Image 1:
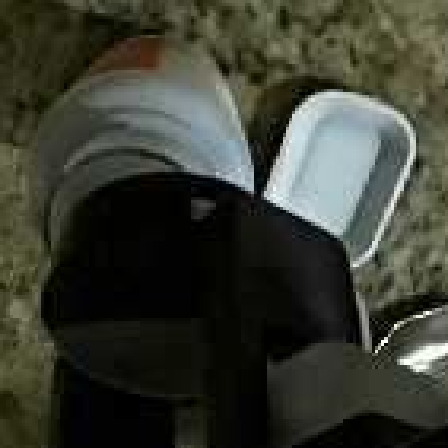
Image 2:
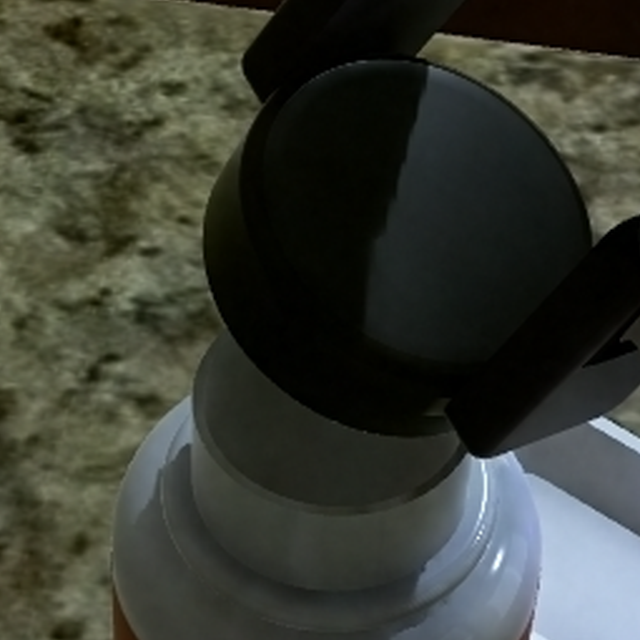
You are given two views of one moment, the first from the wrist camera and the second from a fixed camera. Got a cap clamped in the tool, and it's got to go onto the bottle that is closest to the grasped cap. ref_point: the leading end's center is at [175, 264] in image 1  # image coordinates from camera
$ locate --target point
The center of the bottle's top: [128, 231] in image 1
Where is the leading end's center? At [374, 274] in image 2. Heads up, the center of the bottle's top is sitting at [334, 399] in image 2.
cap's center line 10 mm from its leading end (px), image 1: [171, 311]
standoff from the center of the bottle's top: 12 mm
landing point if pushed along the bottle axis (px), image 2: [368, 345]
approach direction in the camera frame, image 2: [-0.01, 0.66, 0.75]
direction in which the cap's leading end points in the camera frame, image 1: [0.05, -0.71, 0.71]
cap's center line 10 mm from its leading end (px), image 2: [409, 227]
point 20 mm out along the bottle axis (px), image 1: [117, 281]
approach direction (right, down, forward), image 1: [0.00, -0.40, 0.92]
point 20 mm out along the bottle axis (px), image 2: [342, 278]
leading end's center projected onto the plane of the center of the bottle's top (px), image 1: [176, 235]
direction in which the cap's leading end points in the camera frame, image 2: [-0.33, 0.47, 0.82]
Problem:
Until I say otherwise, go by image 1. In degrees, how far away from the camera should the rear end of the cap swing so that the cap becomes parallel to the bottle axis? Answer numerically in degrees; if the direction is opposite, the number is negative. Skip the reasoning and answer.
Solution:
-22
